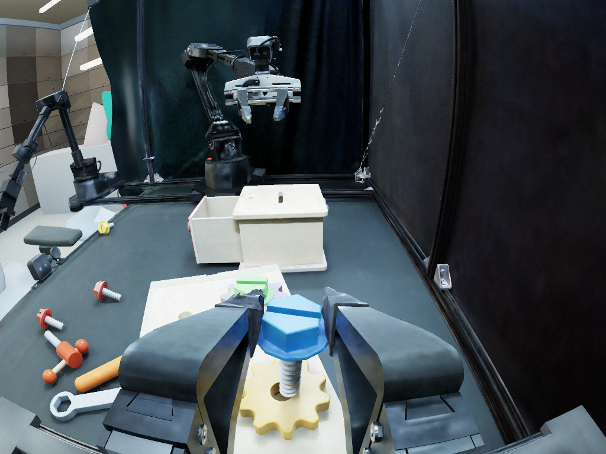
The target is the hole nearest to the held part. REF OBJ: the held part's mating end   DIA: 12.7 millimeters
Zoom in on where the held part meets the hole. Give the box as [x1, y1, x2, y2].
[230, 310, 330, 410]
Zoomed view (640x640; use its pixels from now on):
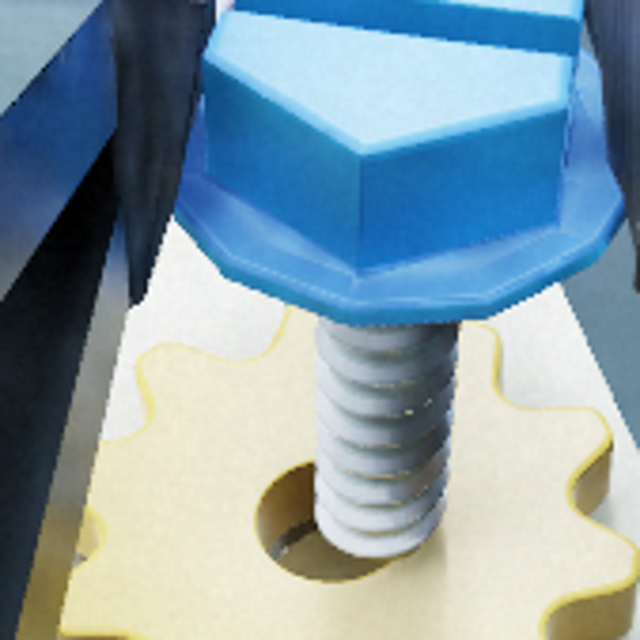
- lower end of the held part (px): [380, 512]
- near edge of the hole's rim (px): [338, 581]
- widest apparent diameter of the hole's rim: 156 px
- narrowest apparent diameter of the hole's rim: 122 px
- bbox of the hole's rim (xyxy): [255, 458, 411, 581]
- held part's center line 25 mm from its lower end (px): [386, 334]
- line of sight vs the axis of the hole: 34°
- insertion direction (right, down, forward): [0.01, 0.91, 0.42]
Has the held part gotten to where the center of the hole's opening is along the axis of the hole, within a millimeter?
yes
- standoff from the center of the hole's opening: 0.9 mm
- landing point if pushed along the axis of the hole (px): [380, 517]
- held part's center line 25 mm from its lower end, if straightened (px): [367, 339]
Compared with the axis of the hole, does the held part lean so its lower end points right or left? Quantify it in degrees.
left, 3°
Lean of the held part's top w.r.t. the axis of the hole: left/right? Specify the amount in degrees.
right, 3°
